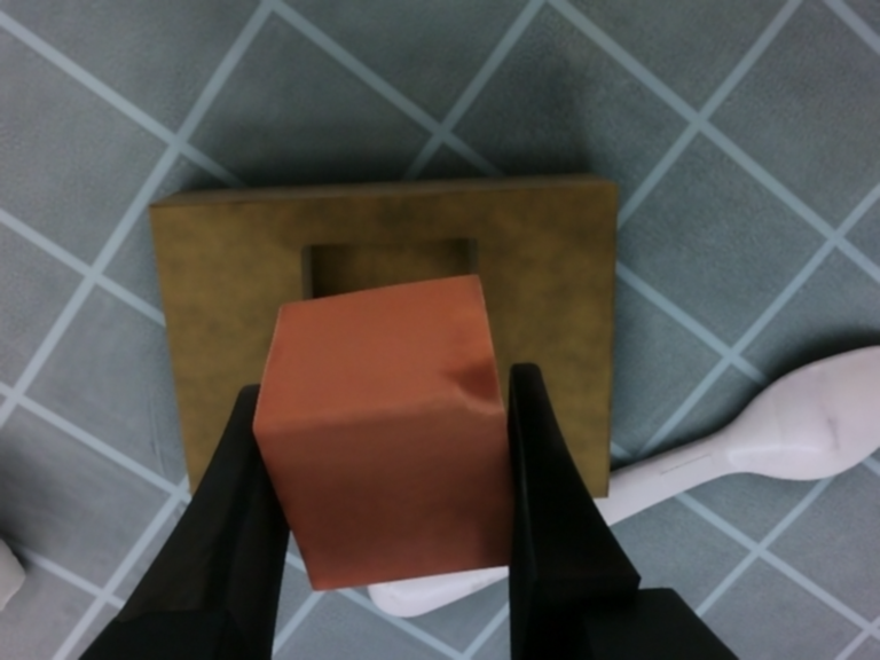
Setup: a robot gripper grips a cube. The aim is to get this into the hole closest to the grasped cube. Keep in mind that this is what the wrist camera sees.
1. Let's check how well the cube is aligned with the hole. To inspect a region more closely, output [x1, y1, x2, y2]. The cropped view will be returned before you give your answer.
[150, 180, 590, 620]
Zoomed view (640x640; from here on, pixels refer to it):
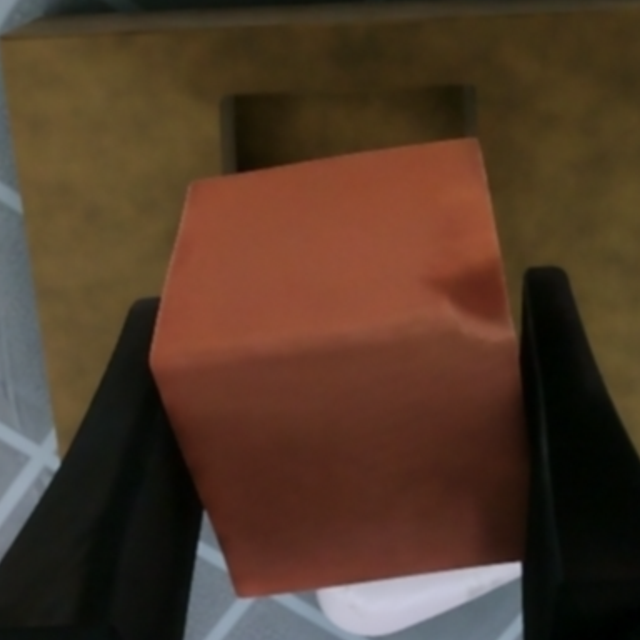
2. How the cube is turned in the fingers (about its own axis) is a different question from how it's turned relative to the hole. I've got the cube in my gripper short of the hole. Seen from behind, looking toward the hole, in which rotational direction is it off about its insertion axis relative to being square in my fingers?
Counter-clockwise
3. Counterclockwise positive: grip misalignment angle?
+7°
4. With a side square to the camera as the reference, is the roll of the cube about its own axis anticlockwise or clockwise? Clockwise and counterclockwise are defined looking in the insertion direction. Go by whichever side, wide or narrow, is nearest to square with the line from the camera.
anticlockwise
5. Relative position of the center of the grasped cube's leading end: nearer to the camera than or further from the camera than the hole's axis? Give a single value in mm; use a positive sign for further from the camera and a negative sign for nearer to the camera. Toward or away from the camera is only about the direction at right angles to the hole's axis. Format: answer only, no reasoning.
0.2
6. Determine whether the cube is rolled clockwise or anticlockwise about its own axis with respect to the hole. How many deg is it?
7° anticlockwise
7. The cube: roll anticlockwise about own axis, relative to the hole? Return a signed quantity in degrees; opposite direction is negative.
7
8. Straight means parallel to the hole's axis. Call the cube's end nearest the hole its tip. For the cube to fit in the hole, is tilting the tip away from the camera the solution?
Yes
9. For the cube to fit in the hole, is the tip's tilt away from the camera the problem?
No
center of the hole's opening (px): (352, 212)
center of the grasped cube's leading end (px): (353, 274)
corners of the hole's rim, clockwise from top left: (211, 95), (476, 82), (482, 321), (233, 336)
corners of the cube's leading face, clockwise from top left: (179, 177), (477, 133), (506, 359), (244, 396)
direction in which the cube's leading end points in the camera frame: [-0.05, -0.54, 0.84]
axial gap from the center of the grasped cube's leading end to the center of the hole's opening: 26.6 mm
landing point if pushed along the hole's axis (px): (352, 213)
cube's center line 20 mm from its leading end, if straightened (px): (354, 335)
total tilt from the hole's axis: 15°
